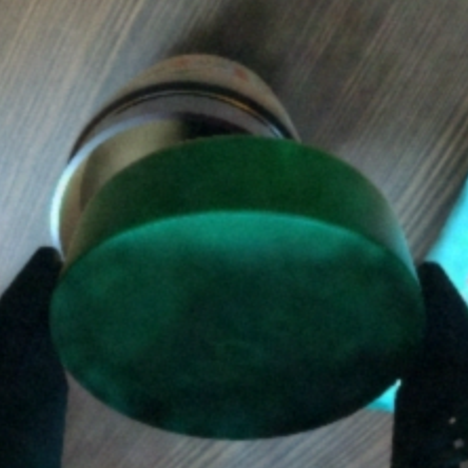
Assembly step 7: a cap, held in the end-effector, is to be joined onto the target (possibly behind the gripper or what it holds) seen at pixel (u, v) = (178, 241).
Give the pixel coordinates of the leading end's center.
(238, 280)

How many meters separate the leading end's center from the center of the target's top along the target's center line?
0.0119 m

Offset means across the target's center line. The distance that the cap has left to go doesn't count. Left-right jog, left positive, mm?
13.2 mm

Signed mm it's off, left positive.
-13.2 mm

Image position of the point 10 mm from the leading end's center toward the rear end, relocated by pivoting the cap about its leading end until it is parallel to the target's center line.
(238, 307)

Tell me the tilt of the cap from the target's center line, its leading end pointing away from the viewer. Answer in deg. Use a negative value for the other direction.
-14

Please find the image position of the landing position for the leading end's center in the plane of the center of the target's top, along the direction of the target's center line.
(237, 252)

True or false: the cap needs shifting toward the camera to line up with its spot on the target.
True

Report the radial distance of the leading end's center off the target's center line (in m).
0.0132
